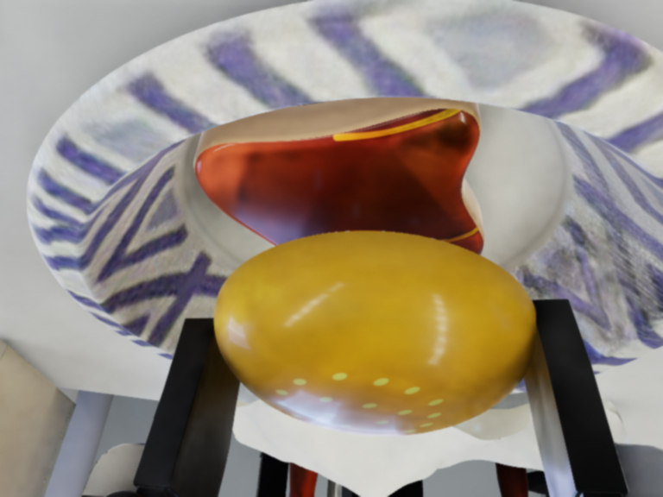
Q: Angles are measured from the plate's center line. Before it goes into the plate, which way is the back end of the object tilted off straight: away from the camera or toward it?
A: The back end is tilted 8° toward the camera.

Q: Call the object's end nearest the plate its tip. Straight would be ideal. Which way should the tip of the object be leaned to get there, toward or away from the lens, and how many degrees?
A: Toward the lens, 8°

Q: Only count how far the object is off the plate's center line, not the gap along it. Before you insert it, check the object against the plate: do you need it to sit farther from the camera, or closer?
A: Farther
